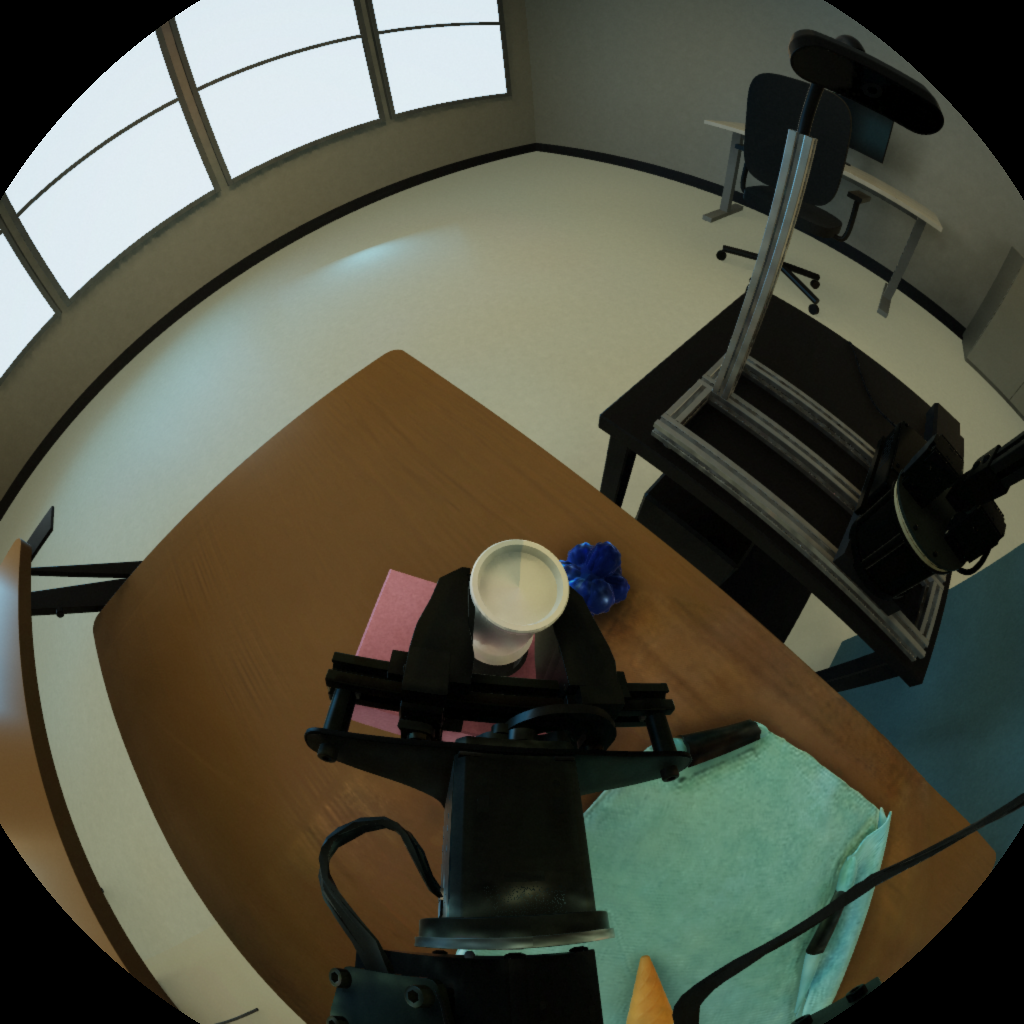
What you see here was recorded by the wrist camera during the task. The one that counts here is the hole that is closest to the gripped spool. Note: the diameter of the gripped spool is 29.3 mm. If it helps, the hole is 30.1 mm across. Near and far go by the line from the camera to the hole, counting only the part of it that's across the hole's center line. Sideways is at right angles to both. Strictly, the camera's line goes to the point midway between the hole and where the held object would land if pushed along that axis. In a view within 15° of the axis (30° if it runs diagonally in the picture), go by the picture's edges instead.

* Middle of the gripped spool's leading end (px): [496, 629]
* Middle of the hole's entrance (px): [489, 641]
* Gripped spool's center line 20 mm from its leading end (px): [504, 614]
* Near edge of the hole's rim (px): [474, 670]
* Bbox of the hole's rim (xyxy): [453, 610, 524, 674]
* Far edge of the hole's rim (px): [502, 615]
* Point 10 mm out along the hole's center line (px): [495, 630]
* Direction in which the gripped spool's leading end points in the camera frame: [-0.18, 0.52, 0.84]
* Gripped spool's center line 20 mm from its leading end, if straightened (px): [510, 602]
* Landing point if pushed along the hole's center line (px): [490, 640]

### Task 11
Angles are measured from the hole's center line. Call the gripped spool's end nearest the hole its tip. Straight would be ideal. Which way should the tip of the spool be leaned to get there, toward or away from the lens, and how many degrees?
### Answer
Toward the lens, 15°

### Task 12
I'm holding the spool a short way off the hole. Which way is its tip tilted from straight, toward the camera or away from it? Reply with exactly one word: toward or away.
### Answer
away
